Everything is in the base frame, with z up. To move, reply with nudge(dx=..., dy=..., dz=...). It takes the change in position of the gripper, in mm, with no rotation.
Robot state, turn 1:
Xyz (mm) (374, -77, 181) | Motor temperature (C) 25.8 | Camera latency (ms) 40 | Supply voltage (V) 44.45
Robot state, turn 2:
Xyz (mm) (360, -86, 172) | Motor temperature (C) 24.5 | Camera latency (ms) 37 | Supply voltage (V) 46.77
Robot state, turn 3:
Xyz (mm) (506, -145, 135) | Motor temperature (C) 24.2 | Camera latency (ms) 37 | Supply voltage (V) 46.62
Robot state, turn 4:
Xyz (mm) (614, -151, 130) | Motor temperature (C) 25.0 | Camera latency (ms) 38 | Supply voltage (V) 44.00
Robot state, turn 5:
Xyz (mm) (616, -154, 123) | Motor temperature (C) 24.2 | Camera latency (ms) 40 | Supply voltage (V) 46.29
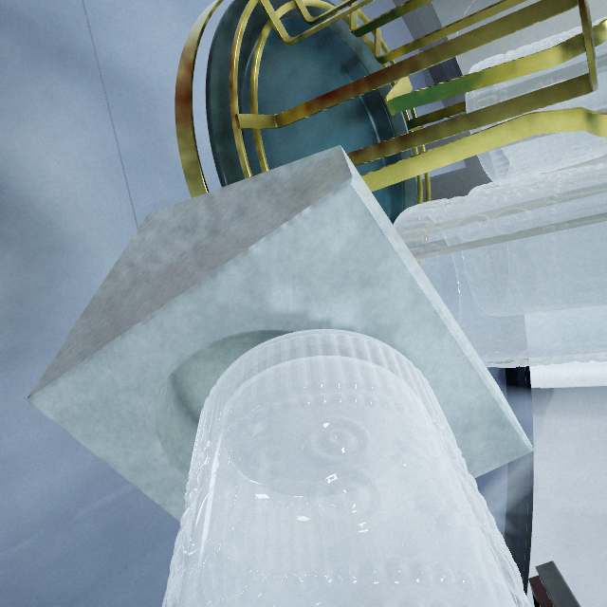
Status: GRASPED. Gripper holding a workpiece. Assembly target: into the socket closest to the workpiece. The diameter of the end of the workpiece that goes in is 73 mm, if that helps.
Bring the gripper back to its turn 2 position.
nudge(dx=-256, dy=68, dz=49)
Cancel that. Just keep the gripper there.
nudge(dx=0, dy=0, dz=0)
